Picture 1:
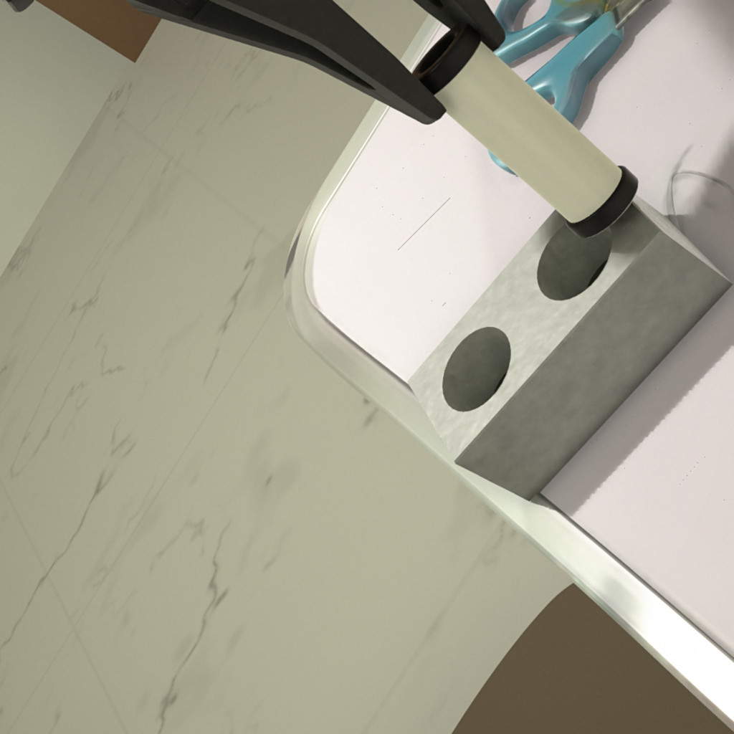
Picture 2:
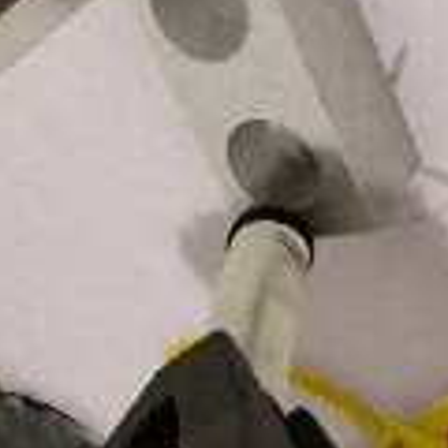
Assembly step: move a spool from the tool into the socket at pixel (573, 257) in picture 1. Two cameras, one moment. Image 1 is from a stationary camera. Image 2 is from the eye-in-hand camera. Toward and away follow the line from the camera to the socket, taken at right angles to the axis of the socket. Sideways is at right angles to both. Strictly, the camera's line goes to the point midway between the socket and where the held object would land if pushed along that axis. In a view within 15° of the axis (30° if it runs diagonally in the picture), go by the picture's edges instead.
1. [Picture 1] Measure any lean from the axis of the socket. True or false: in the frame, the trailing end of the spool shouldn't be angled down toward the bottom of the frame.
False
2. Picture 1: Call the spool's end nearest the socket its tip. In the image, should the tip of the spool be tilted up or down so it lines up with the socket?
up
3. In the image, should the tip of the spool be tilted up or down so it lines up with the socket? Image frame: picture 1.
up
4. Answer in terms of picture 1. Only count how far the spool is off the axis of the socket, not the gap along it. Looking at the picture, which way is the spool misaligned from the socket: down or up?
Up
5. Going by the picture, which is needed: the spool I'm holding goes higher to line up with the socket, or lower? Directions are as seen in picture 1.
lower
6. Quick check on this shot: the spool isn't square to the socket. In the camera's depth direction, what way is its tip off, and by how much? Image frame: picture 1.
Toward the camera, 19°
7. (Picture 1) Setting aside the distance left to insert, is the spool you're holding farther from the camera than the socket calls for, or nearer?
Nearer
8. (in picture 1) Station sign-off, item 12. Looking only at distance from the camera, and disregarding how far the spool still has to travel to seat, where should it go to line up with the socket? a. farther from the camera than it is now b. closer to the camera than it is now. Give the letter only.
a
